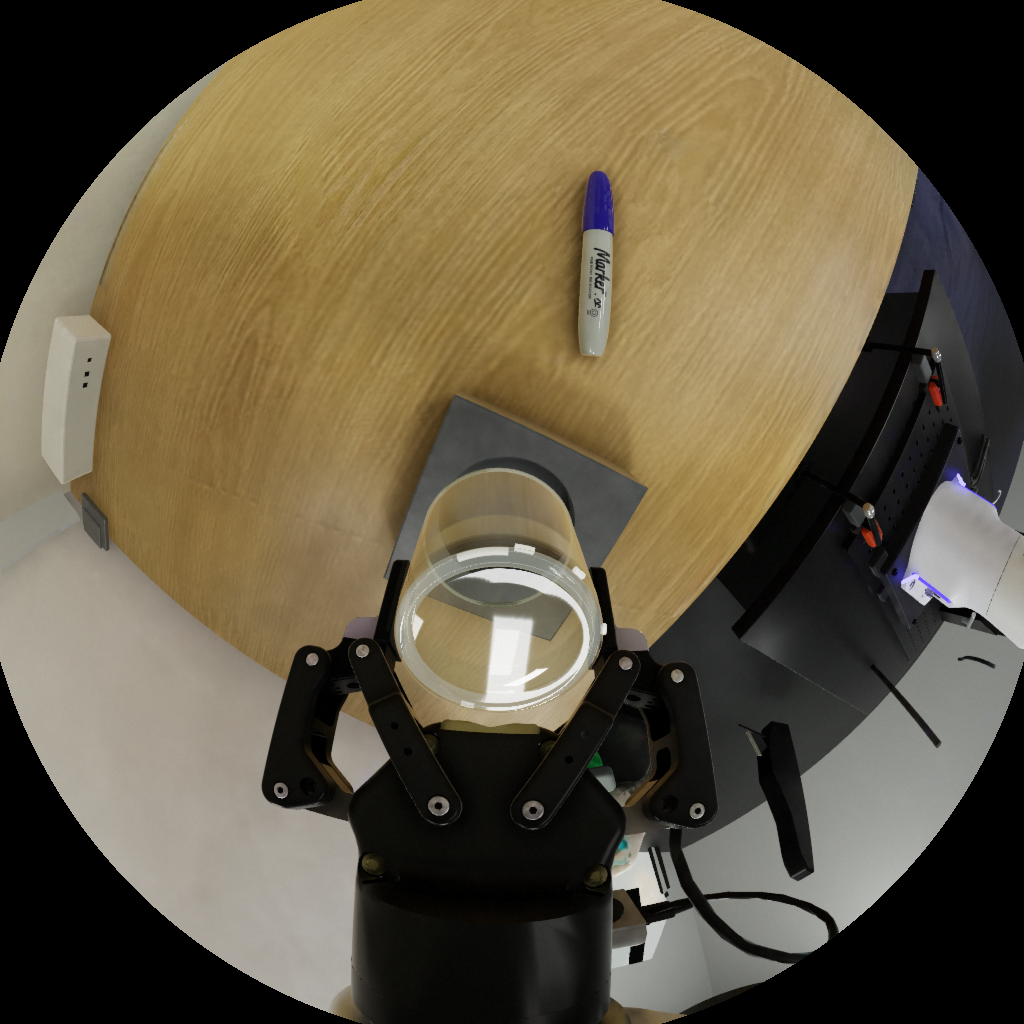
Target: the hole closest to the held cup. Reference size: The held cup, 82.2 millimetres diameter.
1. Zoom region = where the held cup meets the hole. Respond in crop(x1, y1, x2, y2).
crop(310, 340, 670, 700)
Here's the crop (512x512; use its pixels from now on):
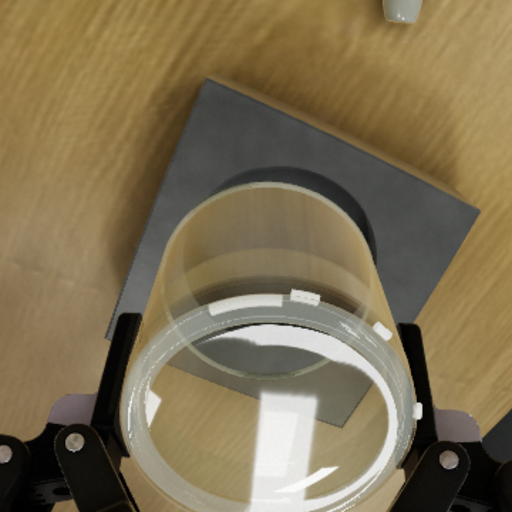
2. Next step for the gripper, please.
Move the held cup 5.0 mm right and 3.7 mm away from the camera. Then push it straight in.
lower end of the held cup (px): (266, 287)
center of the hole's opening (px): (278, 262)
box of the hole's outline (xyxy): [183, 166, 376, 345]
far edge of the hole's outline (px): (276, 346)
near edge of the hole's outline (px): (281, 165)
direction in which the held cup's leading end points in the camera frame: [-0.04, -0.34, 0.94]
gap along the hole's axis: 32.3 mm
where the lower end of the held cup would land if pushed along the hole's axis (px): (267, 254)
